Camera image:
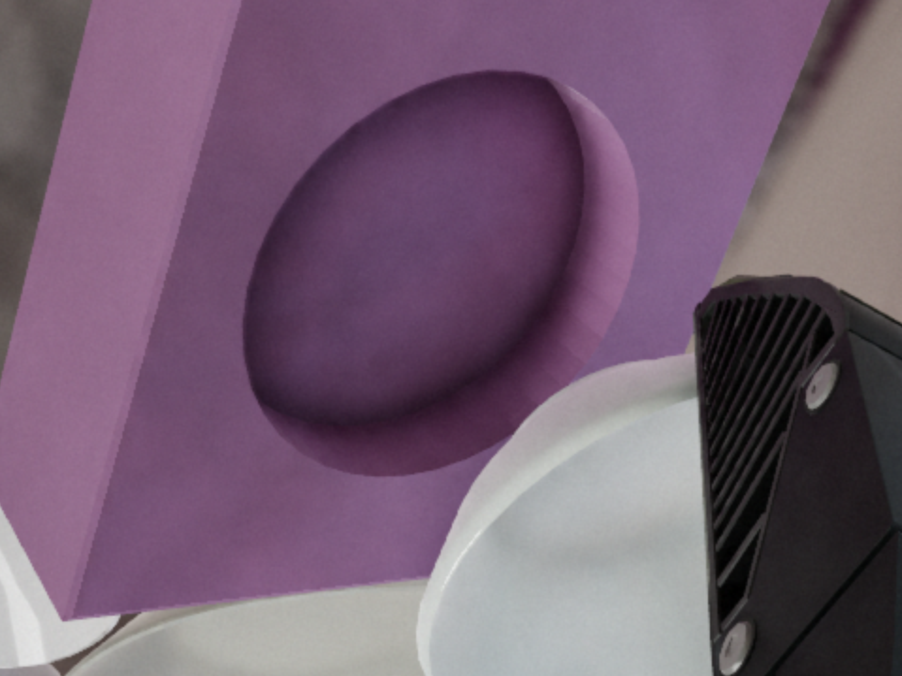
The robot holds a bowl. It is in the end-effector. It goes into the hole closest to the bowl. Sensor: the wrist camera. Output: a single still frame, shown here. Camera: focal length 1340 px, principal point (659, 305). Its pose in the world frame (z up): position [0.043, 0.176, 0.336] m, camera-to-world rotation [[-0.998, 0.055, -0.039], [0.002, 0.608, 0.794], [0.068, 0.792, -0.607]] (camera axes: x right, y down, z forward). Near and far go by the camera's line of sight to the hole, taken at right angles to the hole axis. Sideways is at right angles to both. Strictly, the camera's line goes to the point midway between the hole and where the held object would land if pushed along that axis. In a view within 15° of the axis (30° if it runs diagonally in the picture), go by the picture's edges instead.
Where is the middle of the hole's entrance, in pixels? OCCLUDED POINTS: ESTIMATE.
(459, 285)
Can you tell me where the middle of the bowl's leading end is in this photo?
(612, 452)
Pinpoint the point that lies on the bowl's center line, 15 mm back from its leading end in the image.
(653, 528)
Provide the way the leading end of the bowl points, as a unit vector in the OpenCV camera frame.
[-0.40, -0.62, 0.67]
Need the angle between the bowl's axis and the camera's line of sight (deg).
52°
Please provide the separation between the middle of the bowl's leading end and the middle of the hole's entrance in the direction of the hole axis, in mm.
18.9 mm
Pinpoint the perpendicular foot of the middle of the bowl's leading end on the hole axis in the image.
(534, 350)
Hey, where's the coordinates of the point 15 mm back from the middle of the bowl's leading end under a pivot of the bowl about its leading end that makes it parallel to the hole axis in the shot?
(676, 510)
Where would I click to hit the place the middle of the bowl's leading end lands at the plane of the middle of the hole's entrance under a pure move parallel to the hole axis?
(539, 387)
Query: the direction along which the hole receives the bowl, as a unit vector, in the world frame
[0.56, 0.23, -0.80]
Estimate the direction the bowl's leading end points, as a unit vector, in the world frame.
[0.34, 0.15, -0.93]
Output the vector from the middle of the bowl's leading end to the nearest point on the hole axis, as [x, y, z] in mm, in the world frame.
[9.4, -25.4, -0.7]
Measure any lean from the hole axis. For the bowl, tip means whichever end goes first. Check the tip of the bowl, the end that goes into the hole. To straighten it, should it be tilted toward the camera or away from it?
Toward the camera
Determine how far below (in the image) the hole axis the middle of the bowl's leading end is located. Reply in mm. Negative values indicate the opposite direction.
+3.4
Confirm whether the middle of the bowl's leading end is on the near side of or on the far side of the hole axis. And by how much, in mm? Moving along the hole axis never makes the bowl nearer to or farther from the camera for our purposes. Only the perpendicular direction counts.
Far side, 26.9 mm
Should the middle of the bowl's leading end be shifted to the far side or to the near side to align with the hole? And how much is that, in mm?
Near side, 26.9 mm
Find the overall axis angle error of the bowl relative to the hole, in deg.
15°
